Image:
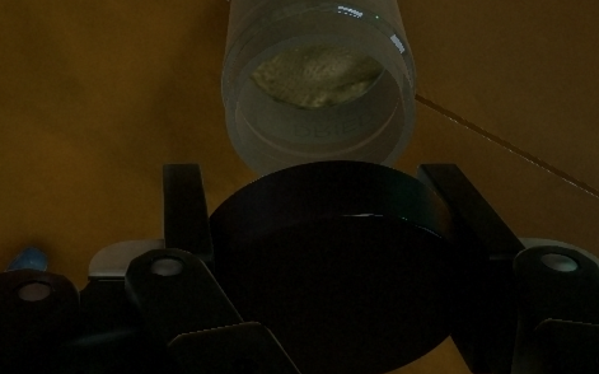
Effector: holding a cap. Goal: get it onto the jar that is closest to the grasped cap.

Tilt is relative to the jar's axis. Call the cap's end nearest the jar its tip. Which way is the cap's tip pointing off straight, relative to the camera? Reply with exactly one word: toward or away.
toward
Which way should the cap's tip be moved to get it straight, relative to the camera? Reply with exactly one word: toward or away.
away
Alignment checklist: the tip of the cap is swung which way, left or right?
left
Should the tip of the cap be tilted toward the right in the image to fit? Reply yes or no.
yes
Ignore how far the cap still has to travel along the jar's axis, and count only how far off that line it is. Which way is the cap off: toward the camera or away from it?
Away from the camera, 4.6 mm.
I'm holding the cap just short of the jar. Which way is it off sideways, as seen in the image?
Left.
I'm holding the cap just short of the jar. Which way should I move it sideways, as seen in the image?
Right.
